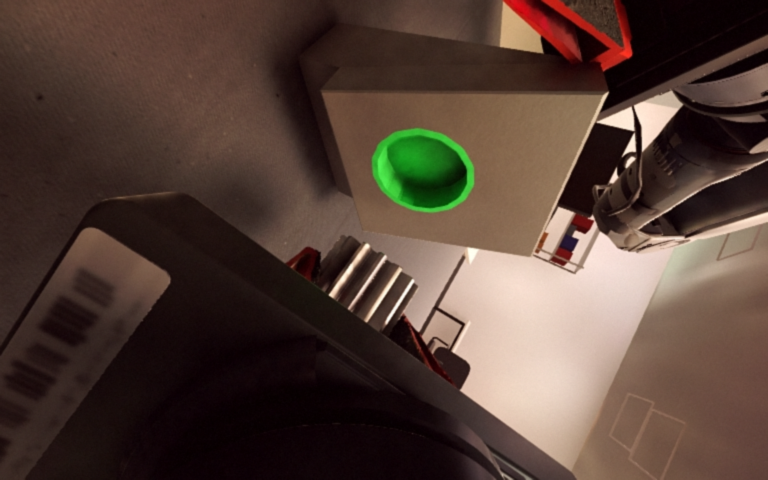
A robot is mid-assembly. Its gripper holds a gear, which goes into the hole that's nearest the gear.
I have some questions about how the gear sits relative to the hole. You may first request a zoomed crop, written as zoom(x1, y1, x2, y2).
zoom(220, 30, 520, 330)
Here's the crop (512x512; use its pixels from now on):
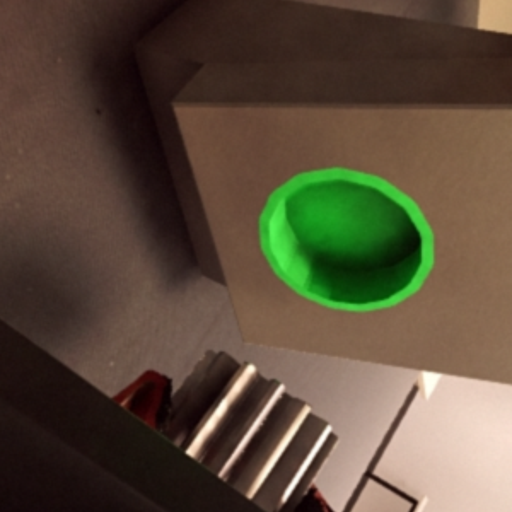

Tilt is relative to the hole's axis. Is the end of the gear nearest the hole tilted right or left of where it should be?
right

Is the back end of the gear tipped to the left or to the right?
left

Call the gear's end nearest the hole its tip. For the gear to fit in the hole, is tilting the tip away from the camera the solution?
Yes

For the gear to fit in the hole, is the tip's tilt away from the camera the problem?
No

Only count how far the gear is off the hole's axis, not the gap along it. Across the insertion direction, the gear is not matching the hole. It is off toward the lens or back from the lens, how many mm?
Back from the lens, 20 mm.

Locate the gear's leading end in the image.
(271, 397)

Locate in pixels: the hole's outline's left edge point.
(269, 223)

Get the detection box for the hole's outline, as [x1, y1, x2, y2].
[269, 179, 421, 303]

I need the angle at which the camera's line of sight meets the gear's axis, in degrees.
78.9 degrees

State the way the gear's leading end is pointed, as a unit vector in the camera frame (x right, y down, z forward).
[0.56, -0.79, 0.27]

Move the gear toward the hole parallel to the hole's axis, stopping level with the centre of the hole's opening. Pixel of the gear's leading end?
(311, 290)

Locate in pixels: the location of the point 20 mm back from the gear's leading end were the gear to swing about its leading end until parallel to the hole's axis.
(246, 464)

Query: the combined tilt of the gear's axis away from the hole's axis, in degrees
22.6 degrees
